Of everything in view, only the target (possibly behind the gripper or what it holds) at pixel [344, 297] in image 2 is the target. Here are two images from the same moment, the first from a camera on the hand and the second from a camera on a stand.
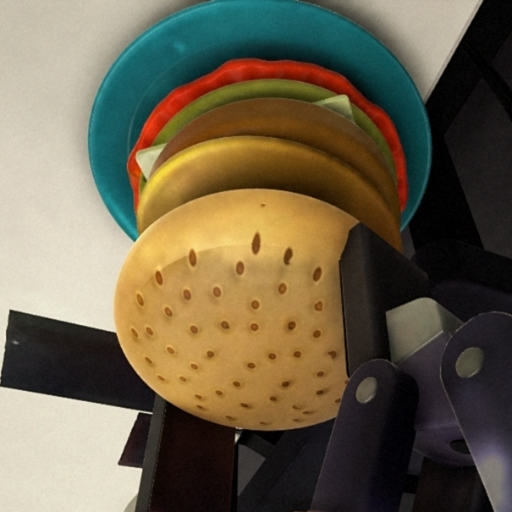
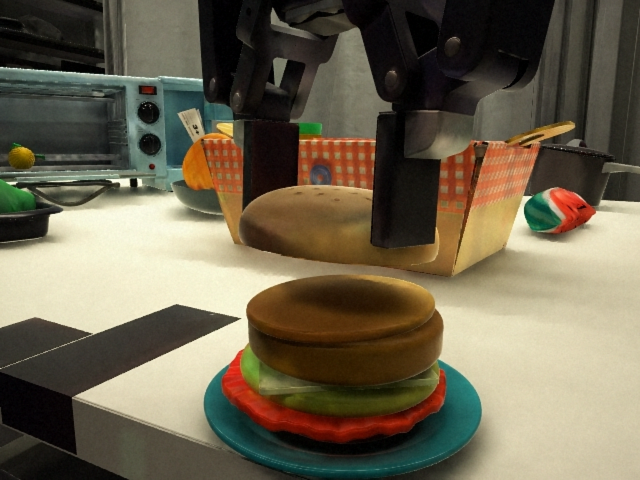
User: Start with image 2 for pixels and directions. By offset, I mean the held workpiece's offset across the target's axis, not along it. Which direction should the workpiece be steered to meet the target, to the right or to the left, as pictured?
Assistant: It should be steered to the right.
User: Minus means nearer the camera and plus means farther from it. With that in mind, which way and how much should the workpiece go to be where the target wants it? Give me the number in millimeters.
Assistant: -3.6 mm
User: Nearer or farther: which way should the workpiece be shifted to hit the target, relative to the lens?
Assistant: Nearer
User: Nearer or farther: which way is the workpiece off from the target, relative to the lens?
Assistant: Farther
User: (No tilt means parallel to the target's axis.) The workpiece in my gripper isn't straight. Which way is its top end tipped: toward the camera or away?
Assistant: Away from the camera.
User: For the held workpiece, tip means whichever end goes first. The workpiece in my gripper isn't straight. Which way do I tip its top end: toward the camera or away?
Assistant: Toward the camera.
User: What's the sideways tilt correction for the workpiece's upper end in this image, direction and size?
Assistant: Left, 5°
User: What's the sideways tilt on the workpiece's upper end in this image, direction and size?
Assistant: Right, 5°
